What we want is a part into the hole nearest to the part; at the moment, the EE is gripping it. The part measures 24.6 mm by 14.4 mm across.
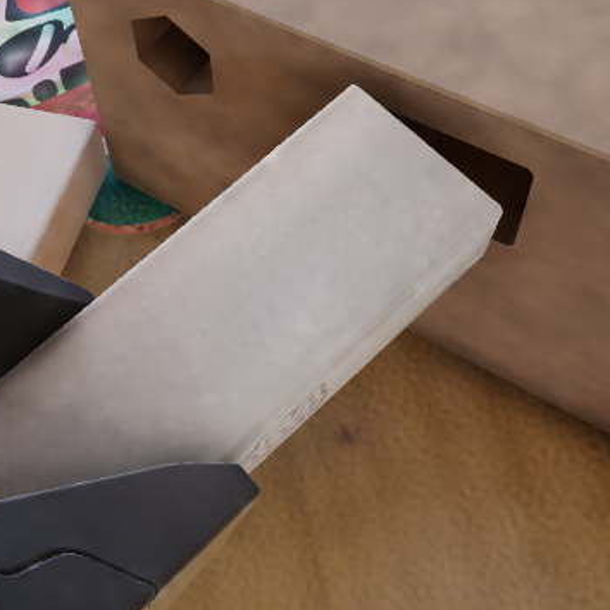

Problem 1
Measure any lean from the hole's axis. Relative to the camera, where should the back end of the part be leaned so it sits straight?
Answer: Toward the camera
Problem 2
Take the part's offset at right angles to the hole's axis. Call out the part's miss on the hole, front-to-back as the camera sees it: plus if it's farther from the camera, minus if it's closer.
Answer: -5 mm
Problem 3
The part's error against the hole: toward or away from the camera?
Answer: Toward
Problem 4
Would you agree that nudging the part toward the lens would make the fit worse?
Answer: Yes
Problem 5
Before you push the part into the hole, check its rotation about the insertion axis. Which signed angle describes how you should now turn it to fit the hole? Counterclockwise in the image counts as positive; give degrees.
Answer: +8°
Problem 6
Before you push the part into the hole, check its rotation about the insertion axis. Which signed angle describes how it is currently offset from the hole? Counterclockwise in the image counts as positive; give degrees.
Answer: -8°
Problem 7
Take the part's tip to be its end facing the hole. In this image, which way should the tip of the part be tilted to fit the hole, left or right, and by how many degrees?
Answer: Left, 12 degrees
